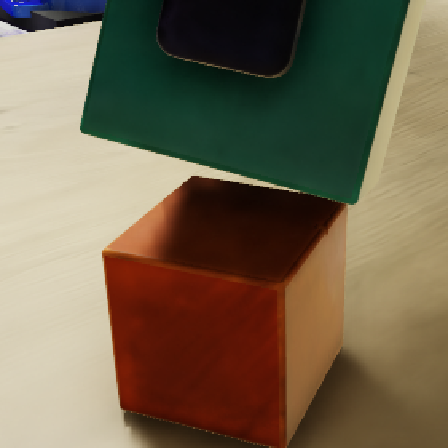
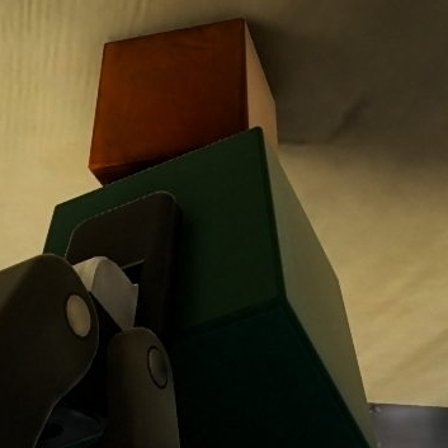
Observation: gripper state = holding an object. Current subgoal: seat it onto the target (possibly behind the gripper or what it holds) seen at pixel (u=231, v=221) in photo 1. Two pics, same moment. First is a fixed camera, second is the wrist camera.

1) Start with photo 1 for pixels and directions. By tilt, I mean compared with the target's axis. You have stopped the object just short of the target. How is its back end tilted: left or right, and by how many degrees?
Right, 15.7°
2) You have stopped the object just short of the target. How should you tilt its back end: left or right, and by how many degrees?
Left, 15.7°
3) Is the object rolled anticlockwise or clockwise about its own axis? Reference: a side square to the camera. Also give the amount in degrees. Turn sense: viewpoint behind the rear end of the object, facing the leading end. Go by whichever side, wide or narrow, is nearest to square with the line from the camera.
12.2° clockwise
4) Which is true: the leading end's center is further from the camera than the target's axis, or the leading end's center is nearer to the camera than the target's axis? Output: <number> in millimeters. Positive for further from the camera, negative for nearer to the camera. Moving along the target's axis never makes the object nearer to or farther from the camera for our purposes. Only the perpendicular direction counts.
-0.5
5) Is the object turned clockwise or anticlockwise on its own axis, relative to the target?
Anticlockwise
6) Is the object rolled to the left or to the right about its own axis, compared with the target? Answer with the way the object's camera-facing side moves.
Right
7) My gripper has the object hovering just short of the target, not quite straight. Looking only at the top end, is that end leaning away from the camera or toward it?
Away from the camera.
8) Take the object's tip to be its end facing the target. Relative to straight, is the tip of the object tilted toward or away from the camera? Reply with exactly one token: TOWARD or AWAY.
TOWARD
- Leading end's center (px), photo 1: (247, 162)
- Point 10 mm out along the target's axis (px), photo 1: (229, 177)
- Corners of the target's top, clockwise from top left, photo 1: (96, 249), (191, 172), (349, 197), (283, 285)
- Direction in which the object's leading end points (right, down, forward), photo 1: [-0.24, 0.96, 0.12]
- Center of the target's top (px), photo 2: (190, 197)
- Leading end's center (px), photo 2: (202, 243)
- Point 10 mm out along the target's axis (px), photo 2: (189, 234)
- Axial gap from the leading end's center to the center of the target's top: 13.4 mm
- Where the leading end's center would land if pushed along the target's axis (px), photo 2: (203, 193)
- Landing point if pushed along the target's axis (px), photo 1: (250, 221)
